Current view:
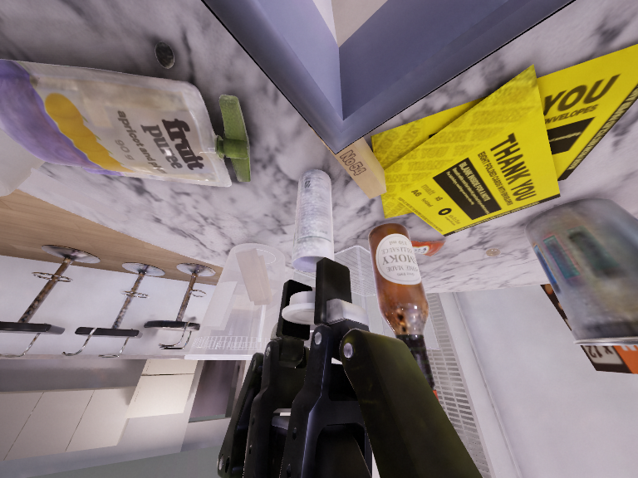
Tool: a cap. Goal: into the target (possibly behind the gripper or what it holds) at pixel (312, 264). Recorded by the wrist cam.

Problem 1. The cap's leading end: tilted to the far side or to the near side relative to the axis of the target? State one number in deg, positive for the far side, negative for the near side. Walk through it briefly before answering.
If it were straight, the cap would be seen about 76° from end-on
It's seen about 70° from end-on
Its rear end leans 76 - 70 = 6° to the near side, so its leading end points to the far side
Answer: 6
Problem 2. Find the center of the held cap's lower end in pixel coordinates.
[312, 299]
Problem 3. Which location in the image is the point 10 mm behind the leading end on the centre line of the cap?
[311, 316]
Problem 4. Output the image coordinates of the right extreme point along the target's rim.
[333, 265]
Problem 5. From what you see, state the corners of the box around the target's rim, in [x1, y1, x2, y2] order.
[292, 255, 333, 272]
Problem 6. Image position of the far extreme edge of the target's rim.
[312, 272]
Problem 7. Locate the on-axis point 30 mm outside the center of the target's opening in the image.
[311, 310]
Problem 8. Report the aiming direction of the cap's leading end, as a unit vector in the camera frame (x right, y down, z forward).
[0.01, -0.80, 0.61]
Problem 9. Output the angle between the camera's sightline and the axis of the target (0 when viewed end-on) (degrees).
66 degrees
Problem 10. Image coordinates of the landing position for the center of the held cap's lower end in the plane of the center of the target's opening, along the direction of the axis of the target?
[312, 264]
